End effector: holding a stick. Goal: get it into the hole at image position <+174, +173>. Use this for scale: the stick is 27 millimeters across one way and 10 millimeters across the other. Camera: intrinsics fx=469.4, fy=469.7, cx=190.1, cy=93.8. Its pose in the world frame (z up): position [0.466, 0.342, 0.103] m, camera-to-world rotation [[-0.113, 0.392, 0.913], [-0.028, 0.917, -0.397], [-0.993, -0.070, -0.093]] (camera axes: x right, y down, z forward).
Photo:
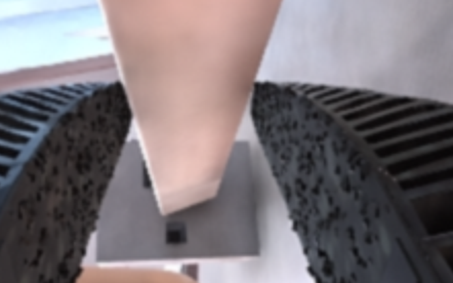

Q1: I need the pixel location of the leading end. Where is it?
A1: (186, 195)
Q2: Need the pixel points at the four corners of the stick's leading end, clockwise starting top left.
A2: (155, 195), (208, 176), (216, 196), (162, 216)
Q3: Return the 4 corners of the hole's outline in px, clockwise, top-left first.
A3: (142, 160), (204, 159), (206, 186), (142, 188)
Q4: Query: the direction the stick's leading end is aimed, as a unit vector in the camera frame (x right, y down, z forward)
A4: [-0.01, 0.38, 0.92]
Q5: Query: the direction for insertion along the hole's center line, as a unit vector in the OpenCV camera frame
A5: [-0.11, 0.39, 0.91]
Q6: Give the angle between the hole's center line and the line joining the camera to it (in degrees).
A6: 14°
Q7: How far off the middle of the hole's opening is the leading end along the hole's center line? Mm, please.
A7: Unclear from nearly end-on: about 0 to 13 mm. A side view would settle it.
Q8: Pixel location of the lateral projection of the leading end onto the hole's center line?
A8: (174, 172)
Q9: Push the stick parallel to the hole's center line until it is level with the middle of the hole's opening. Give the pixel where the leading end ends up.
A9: (185, 196)
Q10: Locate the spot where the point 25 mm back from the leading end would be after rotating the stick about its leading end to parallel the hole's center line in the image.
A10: (192, 184)
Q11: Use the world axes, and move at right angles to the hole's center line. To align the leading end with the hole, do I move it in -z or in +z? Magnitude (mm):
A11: +z, 5.8 mm
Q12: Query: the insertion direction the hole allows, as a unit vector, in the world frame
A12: [1.00, 0.00, 0.00]
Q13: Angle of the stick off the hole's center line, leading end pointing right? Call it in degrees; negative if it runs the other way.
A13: +6
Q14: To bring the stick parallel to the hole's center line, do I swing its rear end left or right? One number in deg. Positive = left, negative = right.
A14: -6
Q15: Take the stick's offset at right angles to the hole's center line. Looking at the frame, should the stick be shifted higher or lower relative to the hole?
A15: Higher
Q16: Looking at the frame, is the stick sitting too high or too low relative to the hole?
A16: Too low
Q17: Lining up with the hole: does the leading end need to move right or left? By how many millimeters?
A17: left, 5.4 mm
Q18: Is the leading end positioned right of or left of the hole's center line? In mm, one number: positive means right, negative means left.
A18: +5.4
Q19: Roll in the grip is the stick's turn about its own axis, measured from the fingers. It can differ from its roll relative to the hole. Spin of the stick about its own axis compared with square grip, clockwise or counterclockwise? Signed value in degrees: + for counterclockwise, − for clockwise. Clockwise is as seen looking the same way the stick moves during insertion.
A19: +20
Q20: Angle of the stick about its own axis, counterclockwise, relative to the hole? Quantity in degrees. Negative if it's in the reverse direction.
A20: +18
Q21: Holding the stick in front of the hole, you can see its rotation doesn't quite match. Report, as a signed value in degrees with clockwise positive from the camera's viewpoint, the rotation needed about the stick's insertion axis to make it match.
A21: +18 degrees
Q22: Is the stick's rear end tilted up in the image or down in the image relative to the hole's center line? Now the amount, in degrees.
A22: down, 1°
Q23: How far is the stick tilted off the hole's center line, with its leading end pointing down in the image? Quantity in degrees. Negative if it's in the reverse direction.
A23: -1
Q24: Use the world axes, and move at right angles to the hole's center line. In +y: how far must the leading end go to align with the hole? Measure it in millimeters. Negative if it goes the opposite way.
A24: -11.0
